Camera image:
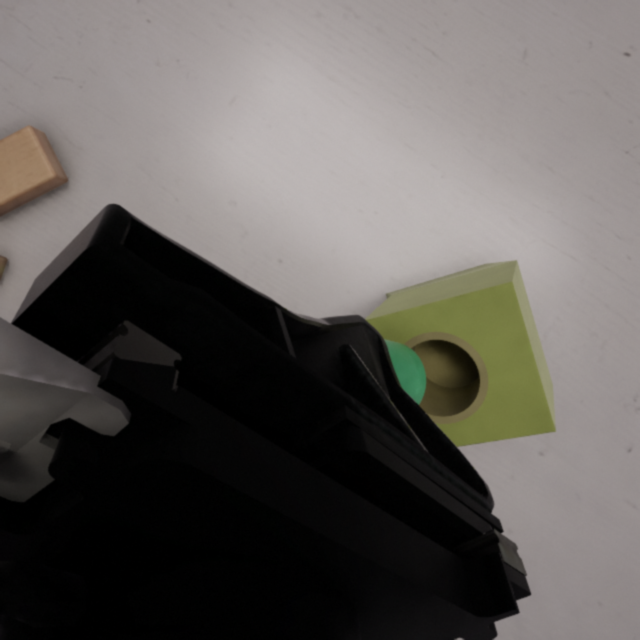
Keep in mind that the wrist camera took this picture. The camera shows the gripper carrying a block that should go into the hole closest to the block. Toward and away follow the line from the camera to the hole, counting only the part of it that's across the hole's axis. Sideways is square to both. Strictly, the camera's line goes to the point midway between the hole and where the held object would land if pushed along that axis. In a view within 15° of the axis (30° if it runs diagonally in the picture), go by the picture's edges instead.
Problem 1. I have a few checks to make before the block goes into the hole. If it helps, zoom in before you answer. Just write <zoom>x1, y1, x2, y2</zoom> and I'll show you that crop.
<zoom>250, 270, 500, 520</zoom>
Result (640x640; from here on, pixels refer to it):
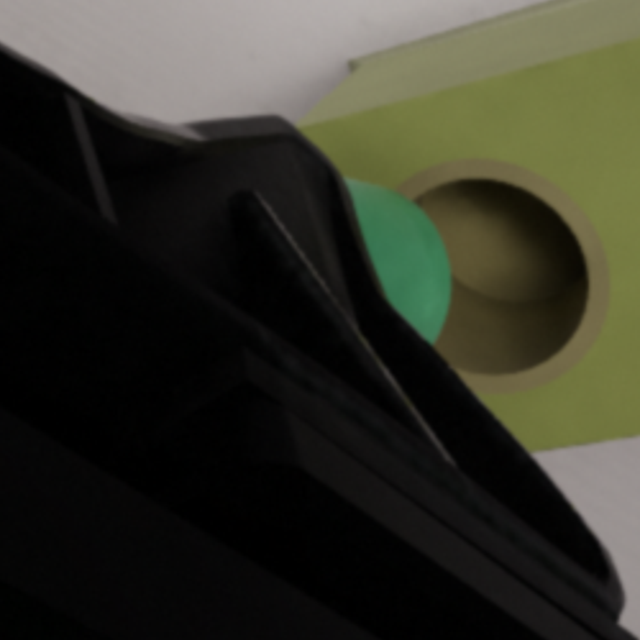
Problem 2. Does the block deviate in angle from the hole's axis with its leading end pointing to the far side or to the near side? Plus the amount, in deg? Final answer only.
Far side, 13°
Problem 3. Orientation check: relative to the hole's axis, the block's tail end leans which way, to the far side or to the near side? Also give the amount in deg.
Near side, 13°
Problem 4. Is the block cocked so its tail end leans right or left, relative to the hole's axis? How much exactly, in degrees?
Left, 22°
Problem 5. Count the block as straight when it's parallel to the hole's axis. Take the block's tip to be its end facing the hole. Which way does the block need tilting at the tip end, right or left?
Left
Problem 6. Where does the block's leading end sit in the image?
(364, 283)
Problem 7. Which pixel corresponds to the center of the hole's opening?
(482, 278)
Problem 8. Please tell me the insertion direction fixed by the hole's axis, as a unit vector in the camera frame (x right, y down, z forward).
[0.35, -0.25, 0.90]
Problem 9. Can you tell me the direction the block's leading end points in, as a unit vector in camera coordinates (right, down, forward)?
[0.56, 0.14, 0.82]
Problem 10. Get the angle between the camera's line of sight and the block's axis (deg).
27°
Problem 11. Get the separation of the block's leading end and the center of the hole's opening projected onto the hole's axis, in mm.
13.9 mm
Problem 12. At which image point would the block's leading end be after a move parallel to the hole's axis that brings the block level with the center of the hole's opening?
(384, 254)
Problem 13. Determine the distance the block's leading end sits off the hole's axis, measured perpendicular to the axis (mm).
16.2 mm
